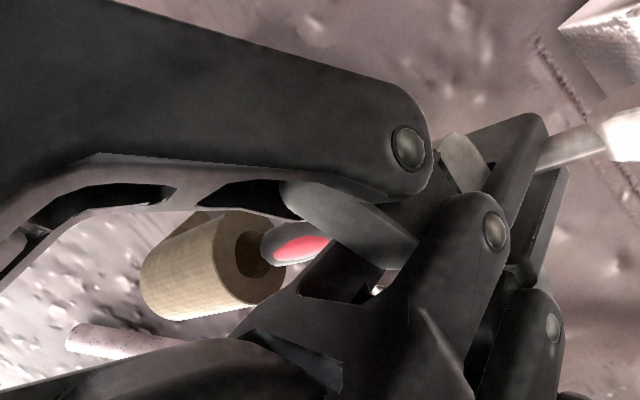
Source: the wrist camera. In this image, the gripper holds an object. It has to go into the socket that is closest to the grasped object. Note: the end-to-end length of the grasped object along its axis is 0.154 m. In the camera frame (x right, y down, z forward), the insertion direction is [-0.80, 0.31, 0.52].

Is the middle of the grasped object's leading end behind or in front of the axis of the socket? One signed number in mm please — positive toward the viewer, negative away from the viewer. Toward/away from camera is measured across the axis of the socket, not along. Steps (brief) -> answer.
Leading end at [268, 250], socket at [254, 254]
Gap along the axis ≈ 3.3 mm
Pushed straight in, it lands at [263, 251]
Its miss has a component of 9.7 px away from the viewer
Scale that way ≈ 1.56 px/mm
Offset = 9.7 / 1.56 = 6.2 mm
Answer: -6.2
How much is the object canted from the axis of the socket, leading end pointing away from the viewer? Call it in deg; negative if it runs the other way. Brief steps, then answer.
If it were straight, the object would be seen about 47° from end-on
It's seen about 35° from end-on
Its back end leans 47 - 35 = 12° toward the viewer, so its leading end points away from the viewer
Answer: +12
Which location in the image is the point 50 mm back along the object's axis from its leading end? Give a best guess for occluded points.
[346, 223]
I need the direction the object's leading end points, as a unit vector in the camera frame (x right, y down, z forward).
[-0.67, 0.30, 0.68]
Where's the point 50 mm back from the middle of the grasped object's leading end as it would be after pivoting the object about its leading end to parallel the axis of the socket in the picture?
[361, 220]
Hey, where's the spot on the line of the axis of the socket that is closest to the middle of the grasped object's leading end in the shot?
[259, 252]
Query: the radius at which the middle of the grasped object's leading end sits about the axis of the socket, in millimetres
6.2 mm
